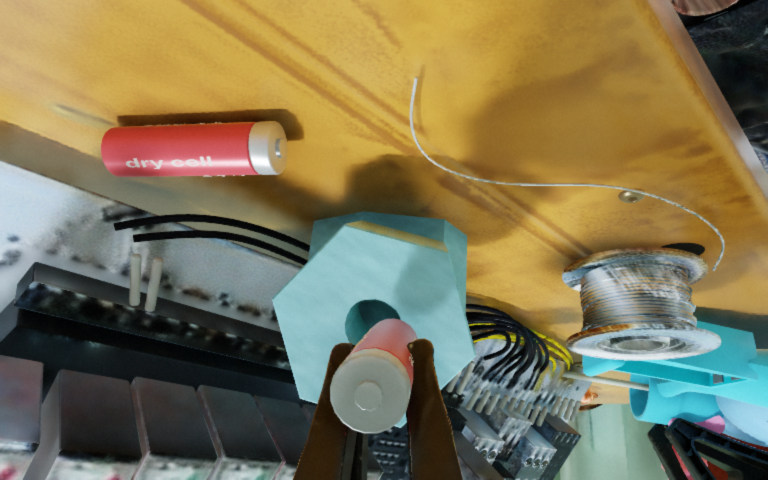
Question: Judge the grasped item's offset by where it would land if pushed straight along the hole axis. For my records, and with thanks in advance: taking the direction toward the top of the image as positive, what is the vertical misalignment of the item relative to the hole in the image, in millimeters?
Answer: -3 mm
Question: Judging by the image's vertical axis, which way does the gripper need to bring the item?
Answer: Up
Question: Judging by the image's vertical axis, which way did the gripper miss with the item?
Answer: Down
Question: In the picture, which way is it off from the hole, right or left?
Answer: right
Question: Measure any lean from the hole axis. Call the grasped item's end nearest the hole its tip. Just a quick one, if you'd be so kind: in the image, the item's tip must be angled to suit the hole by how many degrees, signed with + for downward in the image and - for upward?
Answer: -5°
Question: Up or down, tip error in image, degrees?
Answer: Down 5°
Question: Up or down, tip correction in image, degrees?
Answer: Up 5°
